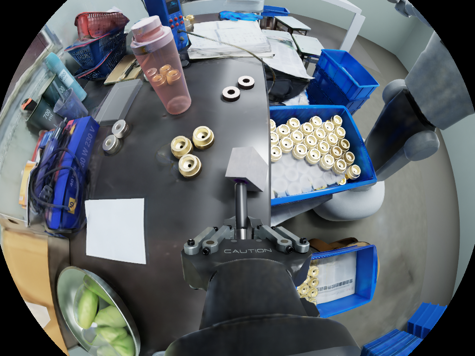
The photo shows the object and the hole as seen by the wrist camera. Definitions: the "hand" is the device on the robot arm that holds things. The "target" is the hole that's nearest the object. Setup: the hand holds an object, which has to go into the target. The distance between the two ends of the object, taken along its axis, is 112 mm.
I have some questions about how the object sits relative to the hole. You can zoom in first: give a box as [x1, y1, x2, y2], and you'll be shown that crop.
[190, 140, 290, 240]
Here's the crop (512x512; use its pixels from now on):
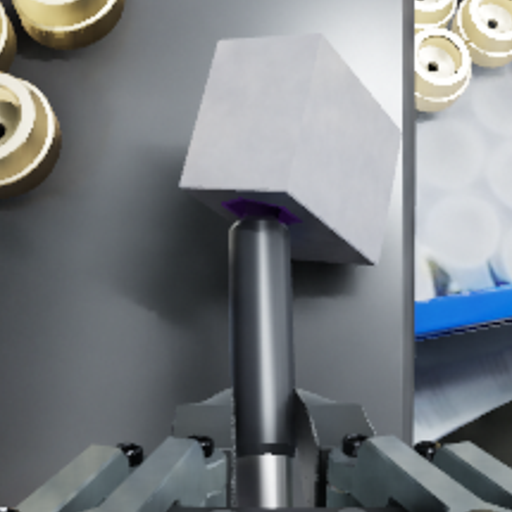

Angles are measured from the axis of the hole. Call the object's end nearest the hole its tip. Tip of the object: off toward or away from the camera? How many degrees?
Away, 9°

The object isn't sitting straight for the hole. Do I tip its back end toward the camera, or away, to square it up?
Away

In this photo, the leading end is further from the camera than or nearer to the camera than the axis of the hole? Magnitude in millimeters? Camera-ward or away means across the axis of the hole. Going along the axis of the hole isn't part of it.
Hard to tell from this view: probably between 7.0 mm nearer and 4.0 mm further. A closer look or another angle would help.
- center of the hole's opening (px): x=261, y=212
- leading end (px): x=259, y=224
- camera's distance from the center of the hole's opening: 24.3 cm
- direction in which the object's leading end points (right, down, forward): [-0.01, -0.90, 0.44]
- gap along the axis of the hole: 2.7 mm
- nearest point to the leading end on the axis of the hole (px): x=258, y=221
